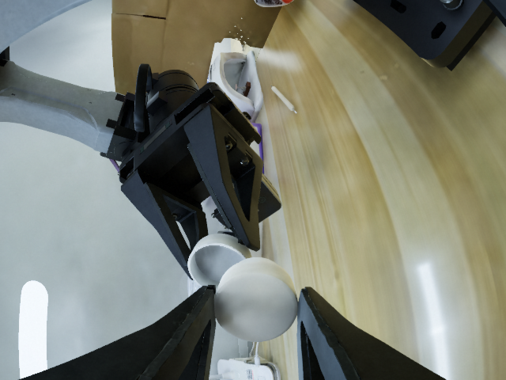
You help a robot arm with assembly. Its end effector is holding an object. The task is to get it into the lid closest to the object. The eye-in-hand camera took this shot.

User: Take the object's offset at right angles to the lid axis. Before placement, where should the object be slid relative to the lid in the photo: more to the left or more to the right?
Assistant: It should be slid more to the left.

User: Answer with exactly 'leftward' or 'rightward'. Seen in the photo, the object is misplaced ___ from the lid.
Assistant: rightward

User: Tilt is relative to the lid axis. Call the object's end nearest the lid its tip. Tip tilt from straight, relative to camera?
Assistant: 14.0° away from the camera.

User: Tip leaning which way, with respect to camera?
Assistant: Away from the camera.

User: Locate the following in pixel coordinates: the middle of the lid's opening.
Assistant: (218, 270)

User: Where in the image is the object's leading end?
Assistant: (257, 284)

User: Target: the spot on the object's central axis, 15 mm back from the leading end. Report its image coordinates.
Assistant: (255, 300)

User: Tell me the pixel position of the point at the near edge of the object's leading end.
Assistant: (263, 257)

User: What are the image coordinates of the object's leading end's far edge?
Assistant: (250, 309)

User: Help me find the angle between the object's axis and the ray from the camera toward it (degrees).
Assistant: 26.1

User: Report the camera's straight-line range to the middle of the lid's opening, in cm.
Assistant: 12.6 cm

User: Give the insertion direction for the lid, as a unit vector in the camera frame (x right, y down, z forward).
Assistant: [0.08, -0.30, 0.95]

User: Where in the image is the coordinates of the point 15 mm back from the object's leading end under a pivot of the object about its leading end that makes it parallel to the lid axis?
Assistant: (254, 306)

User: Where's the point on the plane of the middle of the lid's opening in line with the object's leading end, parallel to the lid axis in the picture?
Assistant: (258, 274)
